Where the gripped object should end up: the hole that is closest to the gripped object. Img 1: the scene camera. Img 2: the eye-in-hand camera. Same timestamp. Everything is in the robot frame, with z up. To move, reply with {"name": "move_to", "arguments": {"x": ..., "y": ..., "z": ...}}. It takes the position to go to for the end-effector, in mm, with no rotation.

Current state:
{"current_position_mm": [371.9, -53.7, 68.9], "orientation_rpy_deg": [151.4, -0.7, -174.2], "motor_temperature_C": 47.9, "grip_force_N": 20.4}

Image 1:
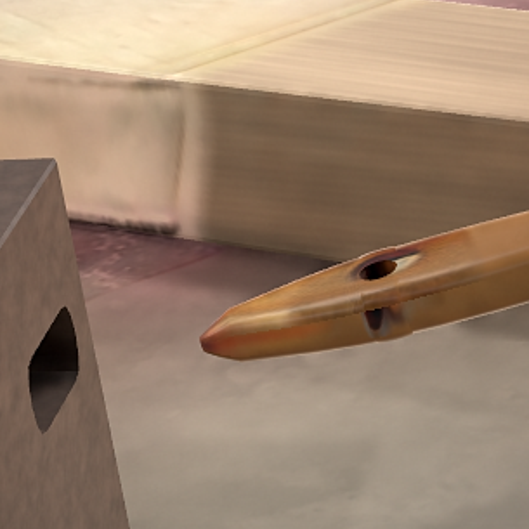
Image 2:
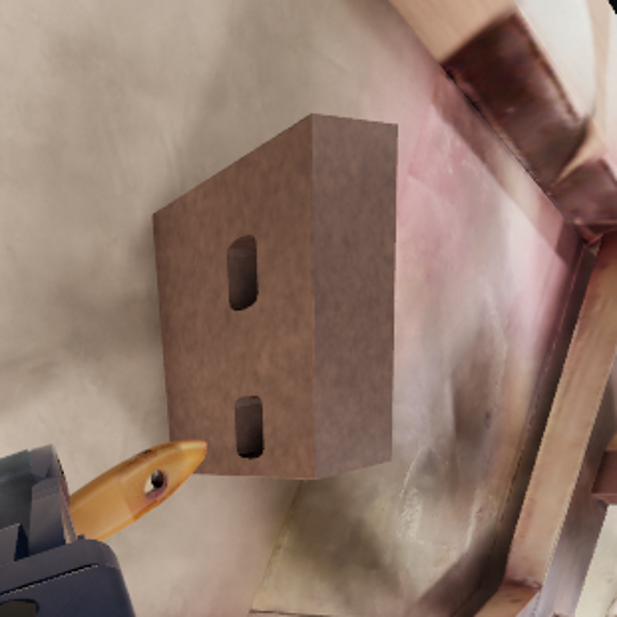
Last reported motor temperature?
47.9 C
